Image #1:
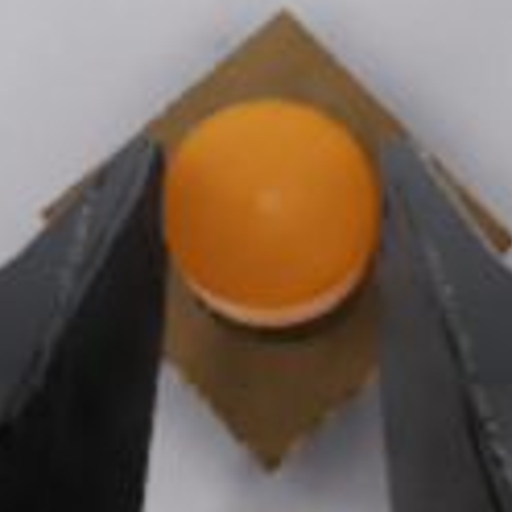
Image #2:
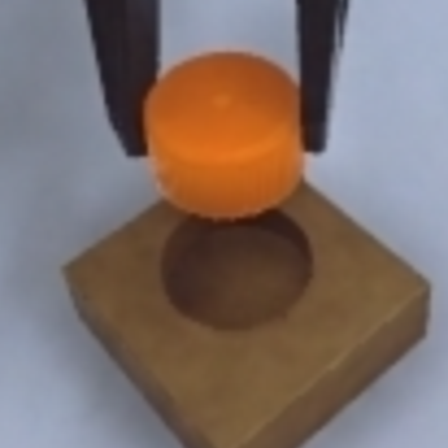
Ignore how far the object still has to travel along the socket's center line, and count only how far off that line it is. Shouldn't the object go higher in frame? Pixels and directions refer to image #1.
Yes
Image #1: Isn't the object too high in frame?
No
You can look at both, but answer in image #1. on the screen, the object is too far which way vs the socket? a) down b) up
a
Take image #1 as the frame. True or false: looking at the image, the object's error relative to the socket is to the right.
False
